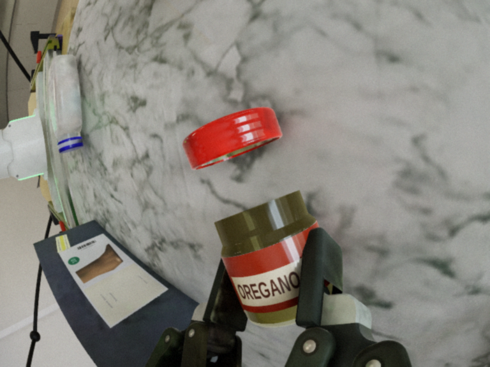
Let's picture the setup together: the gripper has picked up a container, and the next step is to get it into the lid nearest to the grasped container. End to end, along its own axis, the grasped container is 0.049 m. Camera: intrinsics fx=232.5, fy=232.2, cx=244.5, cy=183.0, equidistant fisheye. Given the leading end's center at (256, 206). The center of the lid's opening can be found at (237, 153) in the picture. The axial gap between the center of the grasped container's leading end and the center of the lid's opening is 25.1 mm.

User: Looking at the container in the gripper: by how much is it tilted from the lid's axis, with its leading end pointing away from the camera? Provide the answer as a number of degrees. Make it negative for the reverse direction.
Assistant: 11.0
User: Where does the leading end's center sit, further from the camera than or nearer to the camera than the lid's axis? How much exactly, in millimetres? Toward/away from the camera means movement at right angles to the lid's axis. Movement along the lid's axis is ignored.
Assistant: Hard to tell from this view: probably between 28 mm nearer and 1 mm nearer. I'd look again from closer, or from another side.
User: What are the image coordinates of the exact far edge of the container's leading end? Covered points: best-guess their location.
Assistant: (257, 207)
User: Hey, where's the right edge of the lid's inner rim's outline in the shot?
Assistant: (279, 137)
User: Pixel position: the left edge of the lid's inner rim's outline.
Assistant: (196, 169)
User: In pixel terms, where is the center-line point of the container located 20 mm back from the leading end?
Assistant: (272, 248)
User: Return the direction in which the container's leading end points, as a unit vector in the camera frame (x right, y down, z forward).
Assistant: [-0.35, -0.93, 0.13]
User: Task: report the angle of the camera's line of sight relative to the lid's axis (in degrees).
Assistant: 86.1
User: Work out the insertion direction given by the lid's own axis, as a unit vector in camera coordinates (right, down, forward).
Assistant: [-0.35, -0.93, -0.06]
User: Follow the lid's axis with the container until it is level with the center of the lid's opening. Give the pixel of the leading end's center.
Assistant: (236, 153)
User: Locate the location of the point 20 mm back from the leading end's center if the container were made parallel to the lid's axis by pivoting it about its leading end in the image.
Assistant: (271, 246)
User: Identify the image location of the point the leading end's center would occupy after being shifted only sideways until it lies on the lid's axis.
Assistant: (257, 204)
